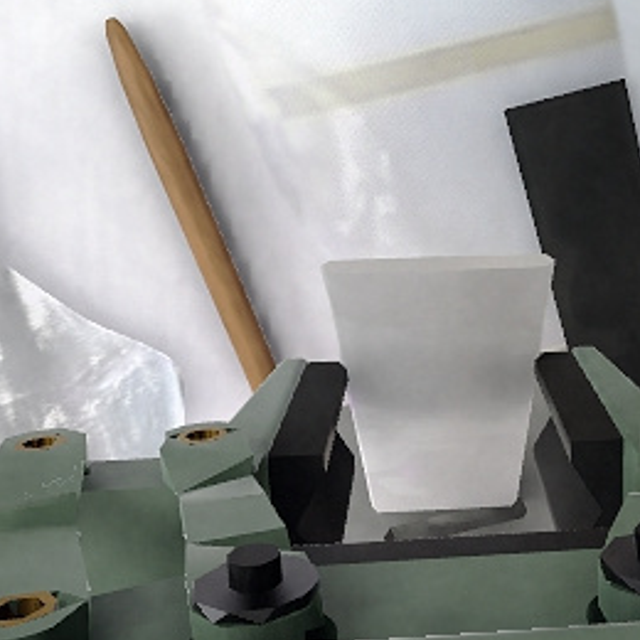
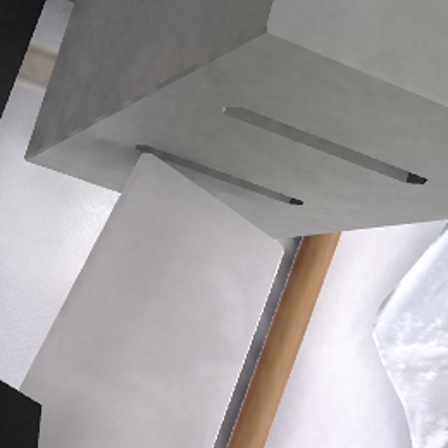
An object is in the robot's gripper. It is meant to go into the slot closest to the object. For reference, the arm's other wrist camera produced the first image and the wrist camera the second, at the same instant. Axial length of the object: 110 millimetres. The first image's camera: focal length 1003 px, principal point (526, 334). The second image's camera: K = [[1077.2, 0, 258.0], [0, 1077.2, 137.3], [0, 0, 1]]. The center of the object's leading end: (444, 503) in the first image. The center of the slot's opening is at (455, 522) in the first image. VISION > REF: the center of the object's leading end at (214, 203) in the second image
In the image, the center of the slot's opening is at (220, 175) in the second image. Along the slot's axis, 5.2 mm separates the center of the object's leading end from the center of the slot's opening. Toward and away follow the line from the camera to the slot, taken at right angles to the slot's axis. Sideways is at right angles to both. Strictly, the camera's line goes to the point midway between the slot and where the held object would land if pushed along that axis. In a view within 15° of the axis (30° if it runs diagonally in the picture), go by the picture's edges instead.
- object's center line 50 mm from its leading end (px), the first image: (443, 423)
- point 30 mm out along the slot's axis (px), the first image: (418, 441)
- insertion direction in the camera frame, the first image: [0.25, 0.75, 0.62]
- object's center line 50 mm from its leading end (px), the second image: (121, 416)
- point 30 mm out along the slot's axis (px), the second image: (180, 322)
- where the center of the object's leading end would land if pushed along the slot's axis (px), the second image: (221, 178)
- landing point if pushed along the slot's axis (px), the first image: (451, 516)
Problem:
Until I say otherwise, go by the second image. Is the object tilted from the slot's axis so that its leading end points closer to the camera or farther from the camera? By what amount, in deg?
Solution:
farther, 28 degrees
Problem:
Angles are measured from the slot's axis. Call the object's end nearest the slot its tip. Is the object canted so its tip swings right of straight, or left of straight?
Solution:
Right
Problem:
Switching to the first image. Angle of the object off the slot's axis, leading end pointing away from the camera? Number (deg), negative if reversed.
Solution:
27
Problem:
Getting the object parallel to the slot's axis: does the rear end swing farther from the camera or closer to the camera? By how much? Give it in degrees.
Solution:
farther, 27 degrees
